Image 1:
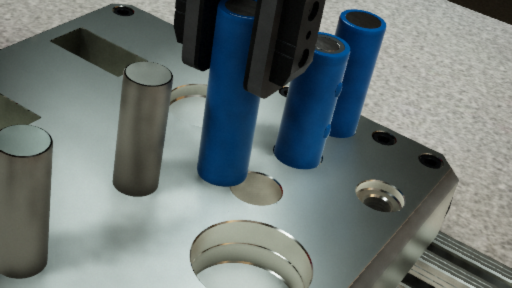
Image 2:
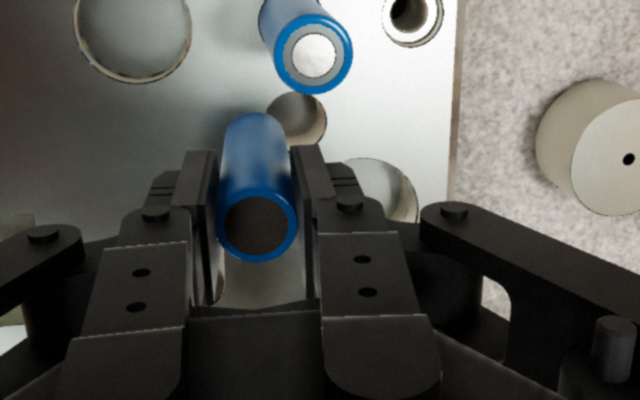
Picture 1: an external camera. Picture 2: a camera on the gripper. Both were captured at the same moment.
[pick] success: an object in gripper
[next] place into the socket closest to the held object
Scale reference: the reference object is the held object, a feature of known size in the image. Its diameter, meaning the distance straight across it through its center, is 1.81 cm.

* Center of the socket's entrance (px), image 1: (256, 188)
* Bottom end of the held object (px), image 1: (221, 172)
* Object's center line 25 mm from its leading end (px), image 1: (230, 112)
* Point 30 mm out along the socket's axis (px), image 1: (272, 118)
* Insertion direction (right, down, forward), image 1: [-0.18, 0.81, 0.56]
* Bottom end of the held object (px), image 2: (255, 140)
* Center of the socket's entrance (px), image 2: (295, 122)
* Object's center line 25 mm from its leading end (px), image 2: (255, 167)
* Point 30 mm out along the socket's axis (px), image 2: (308, 155)
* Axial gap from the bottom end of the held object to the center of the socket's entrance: 2.0 mm
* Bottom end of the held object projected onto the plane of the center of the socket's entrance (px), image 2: (254, 138)
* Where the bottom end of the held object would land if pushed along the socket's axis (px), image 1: (221, 177)
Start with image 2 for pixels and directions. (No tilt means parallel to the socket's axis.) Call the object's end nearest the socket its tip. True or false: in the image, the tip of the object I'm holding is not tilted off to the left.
True
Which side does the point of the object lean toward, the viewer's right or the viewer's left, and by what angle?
The viewer's right, 3°
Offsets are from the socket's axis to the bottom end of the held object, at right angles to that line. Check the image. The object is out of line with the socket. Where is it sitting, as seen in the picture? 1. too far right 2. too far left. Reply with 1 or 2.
2
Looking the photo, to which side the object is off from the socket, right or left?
Left
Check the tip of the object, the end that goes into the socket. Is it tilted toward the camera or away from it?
Away from it
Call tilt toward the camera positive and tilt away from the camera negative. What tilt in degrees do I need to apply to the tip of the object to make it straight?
+2°
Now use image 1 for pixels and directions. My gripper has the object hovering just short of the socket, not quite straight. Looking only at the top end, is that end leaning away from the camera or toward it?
Away from the camera.
